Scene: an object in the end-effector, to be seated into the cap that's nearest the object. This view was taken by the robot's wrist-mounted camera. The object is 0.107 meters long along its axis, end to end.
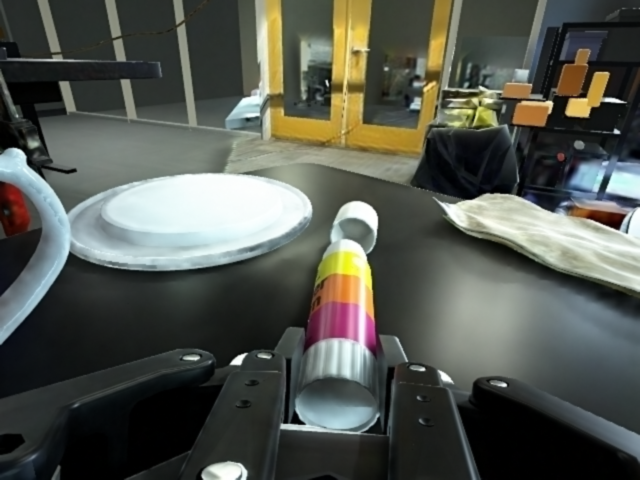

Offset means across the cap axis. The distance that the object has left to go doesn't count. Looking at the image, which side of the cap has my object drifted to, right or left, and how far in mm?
Left, 1 mm

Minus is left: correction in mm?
1 mm

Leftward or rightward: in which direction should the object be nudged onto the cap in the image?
Rightward

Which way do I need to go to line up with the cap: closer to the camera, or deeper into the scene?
Closer to the camera.

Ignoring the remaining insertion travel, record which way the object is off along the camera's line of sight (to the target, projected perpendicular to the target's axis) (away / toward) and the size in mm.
Away, 2 mm

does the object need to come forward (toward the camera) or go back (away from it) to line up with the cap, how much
forward, 2 mm

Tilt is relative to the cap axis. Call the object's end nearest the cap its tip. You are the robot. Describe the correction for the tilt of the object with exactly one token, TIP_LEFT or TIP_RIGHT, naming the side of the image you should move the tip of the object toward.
TIP_RIGHT
